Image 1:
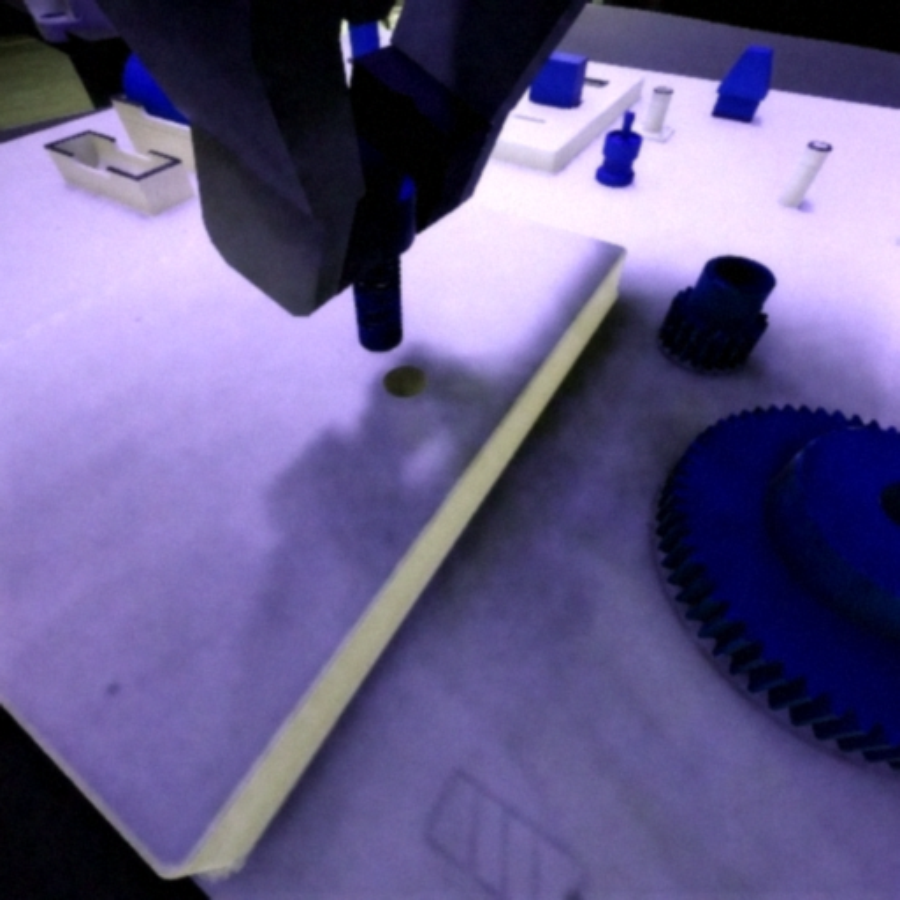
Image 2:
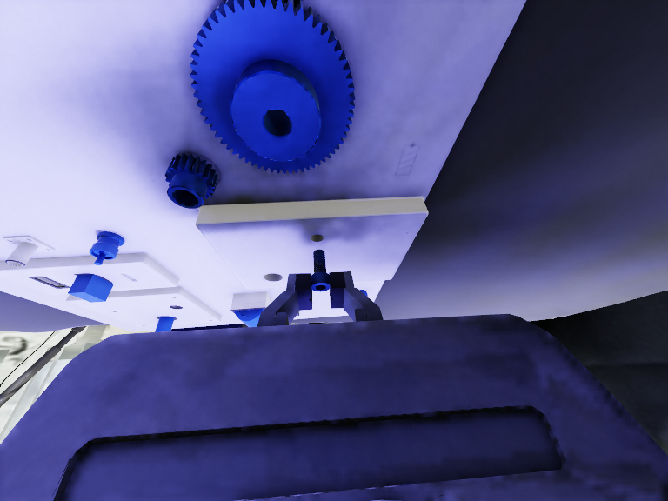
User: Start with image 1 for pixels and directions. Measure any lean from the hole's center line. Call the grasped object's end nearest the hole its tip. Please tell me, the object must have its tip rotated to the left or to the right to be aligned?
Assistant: To the right.

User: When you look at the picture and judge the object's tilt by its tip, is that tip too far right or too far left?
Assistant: The tip is too far left.

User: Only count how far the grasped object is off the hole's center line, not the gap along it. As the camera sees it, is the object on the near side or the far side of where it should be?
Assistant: the far side

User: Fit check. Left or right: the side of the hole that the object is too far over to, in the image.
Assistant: Left

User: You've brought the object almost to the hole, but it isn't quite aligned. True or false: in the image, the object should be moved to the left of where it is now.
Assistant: False

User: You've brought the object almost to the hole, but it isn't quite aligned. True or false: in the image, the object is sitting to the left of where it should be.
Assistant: True
